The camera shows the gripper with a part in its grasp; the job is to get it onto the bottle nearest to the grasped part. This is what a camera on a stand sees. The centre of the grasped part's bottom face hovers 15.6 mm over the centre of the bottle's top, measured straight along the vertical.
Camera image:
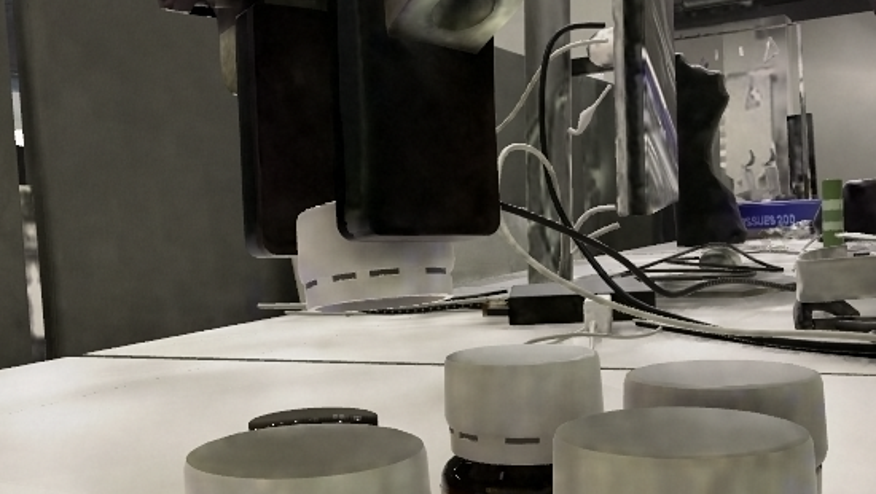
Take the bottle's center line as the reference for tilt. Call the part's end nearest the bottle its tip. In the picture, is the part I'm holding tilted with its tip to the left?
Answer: No

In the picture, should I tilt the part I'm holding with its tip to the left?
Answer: Yes

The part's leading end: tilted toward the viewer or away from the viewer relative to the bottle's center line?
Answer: Toward

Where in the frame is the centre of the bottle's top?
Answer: (313, 419)

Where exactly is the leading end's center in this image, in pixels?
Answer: (380, 304)

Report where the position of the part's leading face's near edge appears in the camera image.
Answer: (382, 297)

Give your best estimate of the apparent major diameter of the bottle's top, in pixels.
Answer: 130 px

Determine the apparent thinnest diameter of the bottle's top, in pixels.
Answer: 24 px

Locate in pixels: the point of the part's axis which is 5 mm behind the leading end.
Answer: (376, 268)

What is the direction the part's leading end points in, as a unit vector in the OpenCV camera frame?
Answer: [0.09, 0.99, -0.09]

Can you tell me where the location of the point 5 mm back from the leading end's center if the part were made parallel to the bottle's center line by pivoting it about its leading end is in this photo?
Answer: (378, 268)
